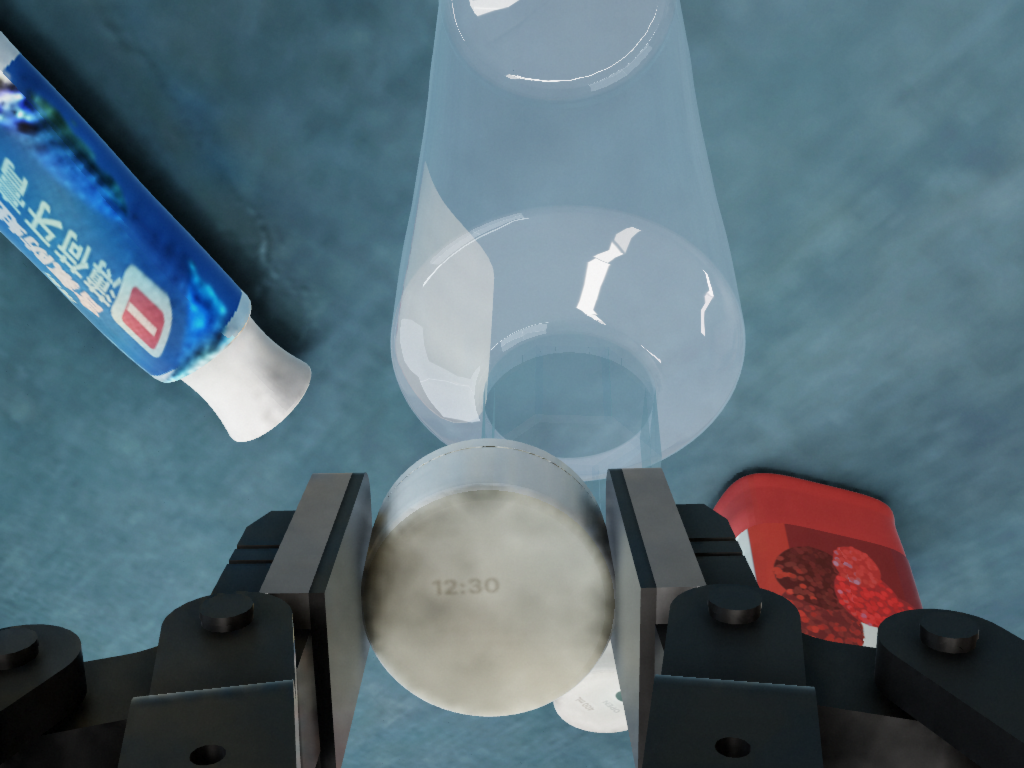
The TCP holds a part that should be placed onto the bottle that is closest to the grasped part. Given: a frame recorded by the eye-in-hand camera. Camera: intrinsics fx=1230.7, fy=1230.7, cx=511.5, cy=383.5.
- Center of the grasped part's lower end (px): [490, 547]
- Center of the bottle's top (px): [569, 481]
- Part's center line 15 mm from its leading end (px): [488, 599]
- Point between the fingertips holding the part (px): [488, 560]
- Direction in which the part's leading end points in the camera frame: [0.00, -0.30, 0.95]
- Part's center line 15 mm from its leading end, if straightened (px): [485, 637]
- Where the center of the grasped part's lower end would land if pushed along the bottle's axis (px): [492, 497]
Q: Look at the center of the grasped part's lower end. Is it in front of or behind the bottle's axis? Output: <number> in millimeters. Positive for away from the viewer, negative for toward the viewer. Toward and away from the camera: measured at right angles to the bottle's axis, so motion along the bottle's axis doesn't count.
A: +3.6
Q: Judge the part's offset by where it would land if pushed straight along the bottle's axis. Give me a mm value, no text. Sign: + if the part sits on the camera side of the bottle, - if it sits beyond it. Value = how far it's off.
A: -3.6
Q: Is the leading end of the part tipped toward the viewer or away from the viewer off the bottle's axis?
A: Away
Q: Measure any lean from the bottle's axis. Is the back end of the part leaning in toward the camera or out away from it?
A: toward
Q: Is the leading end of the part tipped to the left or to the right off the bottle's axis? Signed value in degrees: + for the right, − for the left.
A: -1
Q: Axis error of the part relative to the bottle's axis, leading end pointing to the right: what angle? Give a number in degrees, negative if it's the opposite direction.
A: -1
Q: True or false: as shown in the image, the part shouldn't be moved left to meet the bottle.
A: True
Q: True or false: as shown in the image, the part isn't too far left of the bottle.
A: False
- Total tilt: 23 degrees
